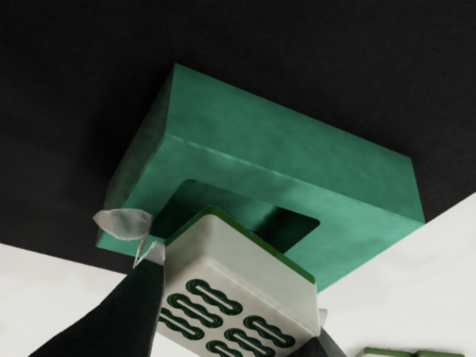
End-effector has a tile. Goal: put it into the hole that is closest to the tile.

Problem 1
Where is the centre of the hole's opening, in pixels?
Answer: [231, 227]

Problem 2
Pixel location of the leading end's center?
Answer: [229, 268]

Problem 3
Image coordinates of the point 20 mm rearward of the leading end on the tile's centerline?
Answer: [226, 322]

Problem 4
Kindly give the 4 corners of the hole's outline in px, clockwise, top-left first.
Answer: [186, 176], [324, 221], [267, 267], [144, 233]

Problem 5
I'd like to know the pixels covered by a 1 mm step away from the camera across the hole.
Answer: 1.7

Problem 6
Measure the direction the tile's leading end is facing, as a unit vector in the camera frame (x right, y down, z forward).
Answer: [0.04, -0.60, 0.80]

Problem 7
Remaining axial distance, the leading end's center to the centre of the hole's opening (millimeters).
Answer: 10 mm

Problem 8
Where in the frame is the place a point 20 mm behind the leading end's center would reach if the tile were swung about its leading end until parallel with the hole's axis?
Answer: [227, 332]

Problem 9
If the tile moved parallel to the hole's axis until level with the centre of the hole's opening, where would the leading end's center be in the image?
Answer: [231, 239]

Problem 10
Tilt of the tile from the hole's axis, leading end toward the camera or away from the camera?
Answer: away

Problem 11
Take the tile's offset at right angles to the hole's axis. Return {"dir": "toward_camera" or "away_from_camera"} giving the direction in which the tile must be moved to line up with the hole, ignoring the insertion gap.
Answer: {"dir": "toward_camera"}

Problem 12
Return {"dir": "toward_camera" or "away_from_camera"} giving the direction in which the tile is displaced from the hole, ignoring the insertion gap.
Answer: {"dir": "away_from_camera"}

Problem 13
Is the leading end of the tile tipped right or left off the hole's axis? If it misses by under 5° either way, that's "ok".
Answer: ok

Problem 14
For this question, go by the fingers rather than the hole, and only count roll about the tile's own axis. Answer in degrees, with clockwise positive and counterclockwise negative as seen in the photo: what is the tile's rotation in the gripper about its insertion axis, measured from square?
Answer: +13°

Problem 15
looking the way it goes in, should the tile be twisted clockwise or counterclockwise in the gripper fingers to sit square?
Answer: counterclockwise

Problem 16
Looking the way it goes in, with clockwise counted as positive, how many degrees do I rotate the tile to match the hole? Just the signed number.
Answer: -14

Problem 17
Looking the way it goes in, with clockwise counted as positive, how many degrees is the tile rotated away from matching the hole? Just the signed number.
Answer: +14
